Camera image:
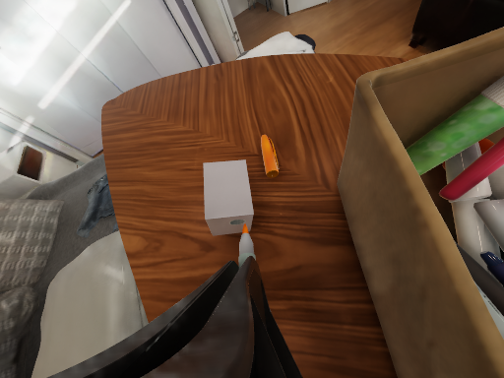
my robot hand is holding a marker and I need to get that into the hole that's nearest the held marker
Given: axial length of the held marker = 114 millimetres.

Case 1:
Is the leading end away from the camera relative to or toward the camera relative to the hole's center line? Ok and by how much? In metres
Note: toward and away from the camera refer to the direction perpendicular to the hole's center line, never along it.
Hard to tell from this view: probably between 0.009 m toward and 0.002 m away. I'd look again from closer, or from another side.
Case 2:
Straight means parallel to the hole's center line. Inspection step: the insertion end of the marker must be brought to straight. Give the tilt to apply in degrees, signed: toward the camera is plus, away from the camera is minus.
12°
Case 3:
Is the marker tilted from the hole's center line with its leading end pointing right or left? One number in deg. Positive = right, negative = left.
4
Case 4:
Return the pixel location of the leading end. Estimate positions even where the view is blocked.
[244, 223]
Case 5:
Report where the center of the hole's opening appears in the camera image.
[237, 222]
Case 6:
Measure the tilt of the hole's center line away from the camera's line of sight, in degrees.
72
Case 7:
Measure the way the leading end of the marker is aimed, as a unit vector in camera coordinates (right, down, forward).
[-0.07, -0.77, 0.64]
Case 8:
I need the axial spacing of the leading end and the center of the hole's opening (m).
0.003
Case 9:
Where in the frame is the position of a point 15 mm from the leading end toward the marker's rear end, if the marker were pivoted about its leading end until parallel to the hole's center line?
[247, 243]
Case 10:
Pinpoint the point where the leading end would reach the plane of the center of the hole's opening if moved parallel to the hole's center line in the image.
[244, 219]
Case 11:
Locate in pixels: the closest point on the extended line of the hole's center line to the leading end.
[237, 225]
